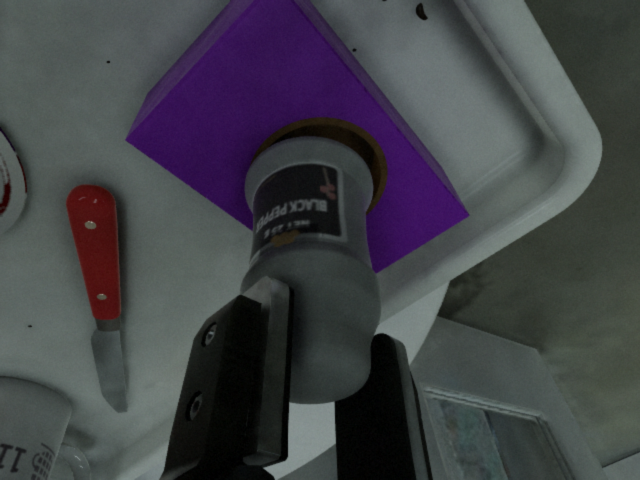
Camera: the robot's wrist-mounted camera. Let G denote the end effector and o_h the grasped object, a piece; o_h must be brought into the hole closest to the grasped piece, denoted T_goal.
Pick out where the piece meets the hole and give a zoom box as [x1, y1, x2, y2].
[120, 60, 510, 450]
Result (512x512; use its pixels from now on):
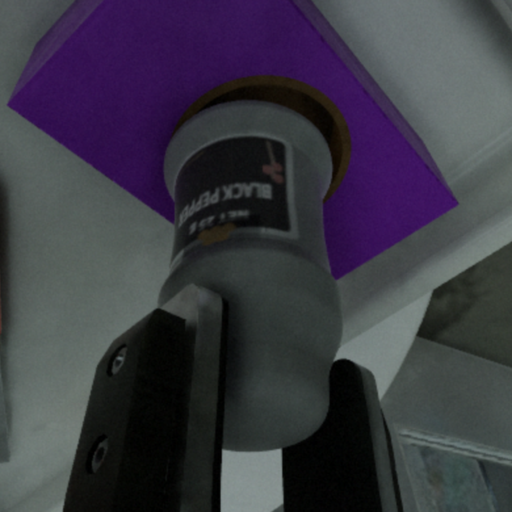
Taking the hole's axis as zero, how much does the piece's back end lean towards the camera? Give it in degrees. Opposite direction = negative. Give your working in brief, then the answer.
If it were straight, the piece would be seen about 36° from end-on
It's seen about 40° from end-on
Its back end leans 40 - 36 = 4° away from the camera, so its leading end points towards the camera
Final answer: -4
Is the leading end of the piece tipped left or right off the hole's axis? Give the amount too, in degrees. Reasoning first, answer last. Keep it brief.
Leading end at (248,169)
50 mm back along its center line: (250,328)
If it were straight, that would be at (268,315)
The difference has a component of 20.2 px left
At about 4.96 px/mm, that's 20.2 / 4.96 = 4.1 mm
Its back end leans asin(4.1 / 50) = 5° that way, so its leading end points right
Final answer: 5 degrees right
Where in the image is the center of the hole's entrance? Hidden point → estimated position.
(260,160)
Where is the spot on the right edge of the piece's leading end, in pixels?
(331,160)
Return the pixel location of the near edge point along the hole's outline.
(249,85)
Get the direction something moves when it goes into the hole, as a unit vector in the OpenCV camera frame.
[-0.10, -0.67, 0.73]
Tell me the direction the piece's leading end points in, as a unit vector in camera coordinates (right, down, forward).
[-0.03, -0.74, 0.68]
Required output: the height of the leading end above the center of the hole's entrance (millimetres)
4.3
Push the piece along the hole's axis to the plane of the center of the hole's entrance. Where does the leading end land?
(247,159)
